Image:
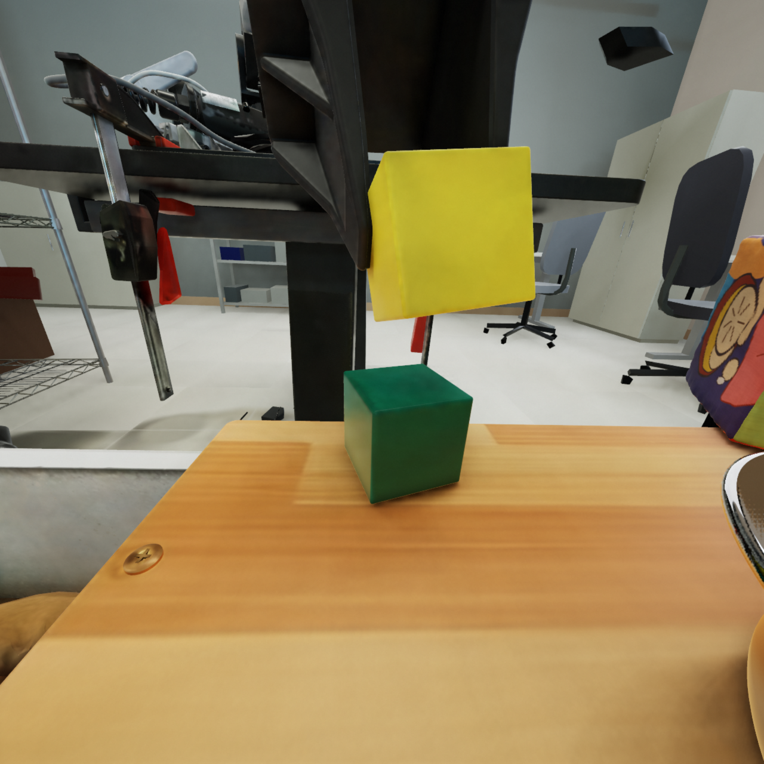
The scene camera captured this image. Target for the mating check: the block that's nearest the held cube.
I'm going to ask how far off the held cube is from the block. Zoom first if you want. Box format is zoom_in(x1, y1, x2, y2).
zoom_in(230, 130, 600, 500)
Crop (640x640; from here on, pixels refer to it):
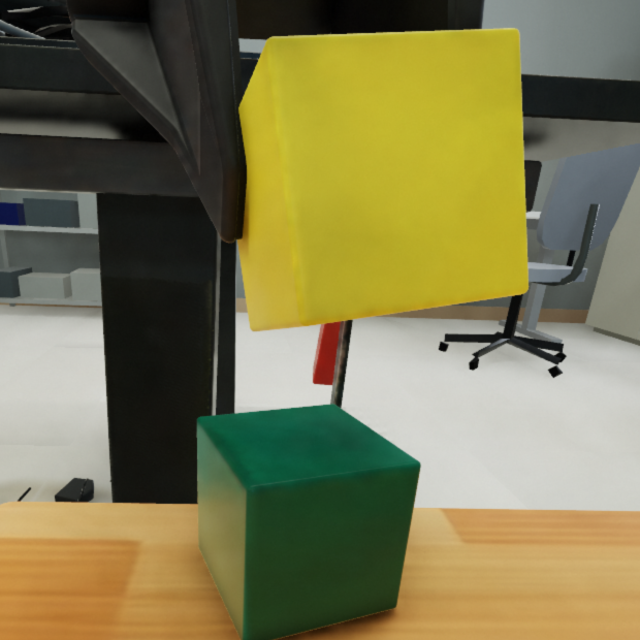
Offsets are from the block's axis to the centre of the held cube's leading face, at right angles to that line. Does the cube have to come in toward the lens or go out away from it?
out
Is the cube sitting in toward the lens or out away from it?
in
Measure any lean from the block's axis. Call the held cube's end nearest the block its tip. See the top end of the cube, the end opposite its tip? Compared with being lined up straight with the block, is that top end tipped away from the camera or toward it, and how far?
Away from the camera, 9.2 degrees.
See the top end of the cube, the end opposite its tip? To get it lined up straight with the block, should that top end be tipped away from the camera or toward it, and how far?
Toward the camera, 9.2 degrees.
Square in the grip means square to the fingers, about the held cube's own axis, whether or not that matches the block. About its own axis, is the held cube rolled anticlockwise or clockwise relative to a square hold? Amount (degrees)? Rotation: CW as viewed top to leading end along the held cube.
1.4° anticlockwise
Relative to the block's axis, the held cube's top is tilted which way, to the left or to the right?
left
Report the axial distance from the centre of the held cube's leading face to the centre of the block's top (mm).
21.7
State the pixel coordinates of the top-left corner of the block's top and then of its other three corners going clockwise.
[195, 414], [336, 402], [425, 463], [246, 487]
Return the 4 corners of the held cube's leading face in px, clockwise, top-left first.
[249, 332], [411, 308], [532, 292], [302, 327]
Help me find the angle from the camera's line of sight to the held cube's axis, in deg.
89.5
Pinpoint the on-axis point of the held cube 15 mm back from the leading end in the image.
[358, 205]
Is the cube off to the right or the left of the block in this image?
The right
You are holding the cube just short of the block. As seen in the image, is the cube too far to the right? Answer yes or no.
Yes
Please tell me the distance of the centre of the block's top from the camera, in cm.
8.9 cm
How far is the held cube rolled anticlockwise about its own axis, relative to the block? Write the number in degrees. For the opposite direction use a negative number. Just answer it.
-6.7
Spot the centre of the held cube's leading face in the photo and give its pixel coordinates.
[369, 315]
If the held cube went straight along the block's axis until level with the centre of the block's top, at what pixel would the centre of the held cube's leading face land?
[353, 453]
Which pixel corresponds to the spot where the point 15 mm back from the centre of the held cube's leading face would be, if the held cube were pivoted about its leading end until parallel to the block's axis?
[383, 201]
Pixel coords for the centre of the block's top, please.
[300, 436]
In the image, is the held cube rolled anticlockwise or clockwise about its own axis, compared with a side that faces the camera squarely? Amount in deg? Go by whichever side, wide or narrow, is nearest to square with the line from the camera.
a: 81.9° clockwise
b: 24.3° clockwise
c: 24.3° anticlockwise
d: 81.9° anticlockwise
c
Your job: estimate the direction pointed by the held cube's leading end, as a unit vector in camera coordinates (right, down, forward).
[0.14, 0.97, 0.20]
